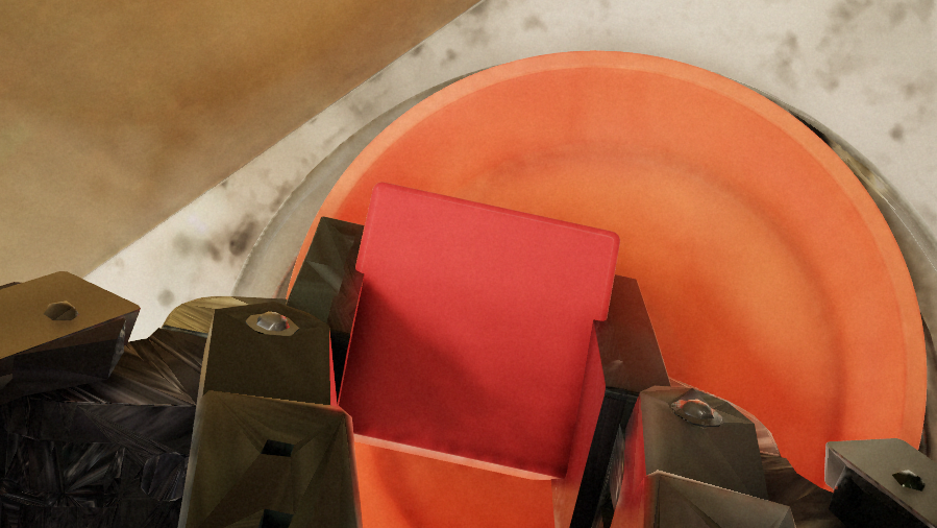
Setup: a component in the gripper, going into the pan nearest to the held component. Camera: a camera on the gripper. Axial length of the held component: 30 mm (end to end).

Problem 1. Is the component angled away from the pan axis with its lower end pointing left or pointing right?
Left
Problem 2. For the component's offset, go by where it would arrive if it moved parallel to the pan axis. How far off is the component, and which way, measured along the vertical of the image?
1 mm toward the bottom
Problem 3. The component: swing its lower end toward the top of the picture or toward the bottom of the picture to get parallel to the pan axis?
Down
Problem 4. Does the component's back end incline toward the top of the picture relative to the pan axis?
No
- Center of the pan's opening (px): [585, 348]
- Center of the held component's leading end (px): [451, 352]
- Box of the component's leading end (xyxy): [323, 228, 575, 481]
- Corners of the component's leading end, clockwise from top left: [368, 228], [575, 273], [537, 481], [323, 435]
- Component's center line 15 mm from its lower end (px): [462, 340]
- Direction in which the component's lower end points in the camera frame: [-0.05, 0.20, 0.98]
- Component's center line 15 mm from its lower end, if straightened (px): [434, 333]
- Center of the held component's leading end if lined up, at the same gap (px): [583, 341]
